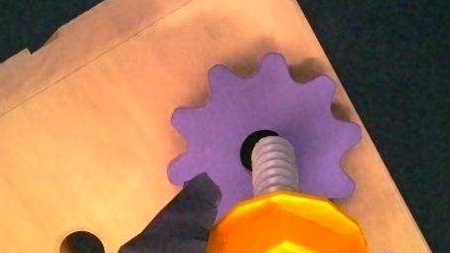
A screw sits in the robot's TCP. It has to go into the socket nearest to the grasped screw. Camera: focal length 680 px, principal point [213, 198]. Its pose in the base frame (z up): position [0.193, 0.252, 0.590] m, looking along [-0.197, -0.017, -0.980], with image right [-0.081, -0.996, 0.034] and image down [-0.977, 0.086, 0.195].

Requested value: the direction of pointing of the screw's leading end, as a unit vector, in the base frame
[0.36, -0.09, -0.93]

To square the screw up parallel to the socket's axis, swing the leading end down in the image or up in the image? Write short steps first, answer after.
Leading end at [273, 153]
30 mm back along its center line: [279, 216]
If it were straight, that would be at [289, 170]
The difference has a component of 47.5 px down in the image
At about 4.37 px/mm, that's 47.5 / 4.37 = 10.9 mm
Its rear end leans asin(10.9 / 30) = 21° that way, so its leading end points up in the image
=> Down

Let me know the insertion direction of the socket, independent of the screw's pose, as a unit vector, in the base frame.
[0.00, 0.00, -1.00]

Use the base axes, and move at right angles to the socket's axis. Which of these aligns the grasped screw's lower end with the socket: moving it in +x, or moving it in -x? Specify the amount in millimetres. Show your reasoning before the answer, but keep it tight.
Move right ≈ -1.8 mm, along [-0.08, -1.00, 0.00]
Move down in the image ≈ 0.9 mm, along [-1.00, 0.08, 0.00]
x: -1.8 × -0.08 + 0.9 × -1.0 = -0.8 mm
=> -x, 0.8 mm

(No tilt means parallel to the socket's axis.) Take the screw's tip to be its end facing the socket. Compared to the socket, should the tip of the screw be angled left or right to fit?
Left.

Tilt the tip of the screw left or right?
Left

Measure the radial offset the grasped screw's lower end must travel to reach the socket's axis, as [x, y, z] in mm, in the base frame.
[-0.7, 1.9, 0.0]

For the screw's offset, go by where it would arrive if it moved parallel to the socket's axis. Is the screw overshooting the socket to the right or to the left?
right

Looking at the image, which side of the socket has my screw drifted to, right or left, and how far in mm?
Right, 1.8 mm

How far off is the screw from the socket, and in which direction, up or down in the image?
0.9 mm up

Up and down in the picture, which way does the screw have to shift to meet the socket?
Down

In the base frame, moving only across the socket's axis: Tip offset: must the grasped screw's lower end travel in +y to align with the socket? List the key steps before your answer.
Move right ≈ -1.8 mm, along [-0.08, -1.00, 0.00]
Move down in the image ≈ 0.9 mm, along [-1.00, 0.08, 0.00]
y: -1.8 × -1.0 + 0.9 × 0.08 = 1.9 mm
=> Yes
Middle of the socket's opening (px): [264, 154]
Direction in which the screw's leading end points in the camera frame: [0.03, -0.54, 0.84]
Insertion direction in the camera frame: [-0.03, -0.19, 0.98]
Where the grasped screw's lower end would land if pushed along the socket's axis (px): [271, 151]
